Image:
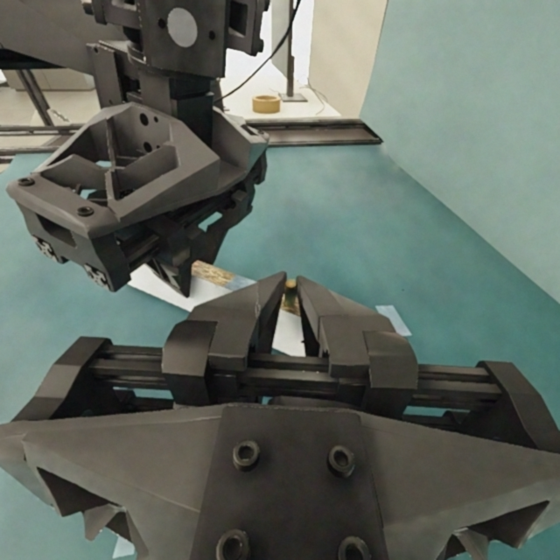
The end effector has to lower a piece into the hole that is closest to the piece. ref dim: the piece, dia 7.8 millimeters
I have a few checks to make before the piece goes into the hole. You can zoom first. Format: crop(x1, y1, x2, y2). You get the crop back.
crop(260, 250, 360, 350)
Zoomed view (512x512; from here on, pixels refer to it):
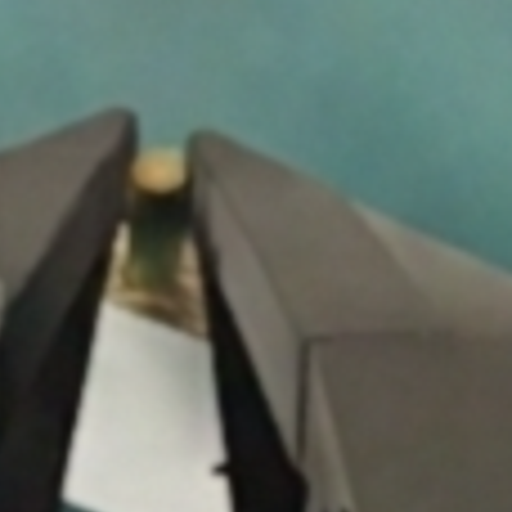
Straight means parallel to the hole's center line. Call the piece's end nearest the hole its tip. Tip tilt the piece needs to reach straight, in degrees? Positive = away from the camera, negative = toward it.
-11°
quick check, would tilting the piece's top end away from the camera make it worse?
no
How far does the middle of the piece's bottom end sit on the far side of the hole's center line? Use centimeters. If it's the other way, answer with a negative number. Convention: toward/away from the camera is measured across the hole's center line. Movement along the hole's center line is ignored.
-0.33
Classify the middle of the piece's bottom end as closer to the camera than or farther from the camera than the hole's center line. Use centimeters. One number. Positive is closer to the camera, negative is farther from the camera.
0.33
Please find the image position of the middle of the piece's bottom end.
[152, 273]
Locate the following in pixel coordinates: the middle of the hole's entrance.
[148, 271]
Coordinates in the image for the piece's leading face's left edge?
[125, 271]
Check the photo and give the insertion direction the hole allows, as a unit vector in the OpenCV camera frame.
[-0.02, 0.71, 0.70]
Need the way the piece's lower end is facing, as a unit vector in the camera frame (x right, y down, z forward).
[-0.01, 0.57, 0.82]
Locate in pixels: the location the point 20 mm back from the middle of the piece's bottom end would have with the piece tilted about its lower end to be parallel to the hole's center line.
[160, 166]
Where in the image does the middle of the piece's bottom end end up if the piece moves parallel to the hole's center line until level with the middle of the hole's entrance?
[151, 290]
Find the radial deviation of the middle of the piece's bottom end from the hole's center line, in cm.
0.33 cm
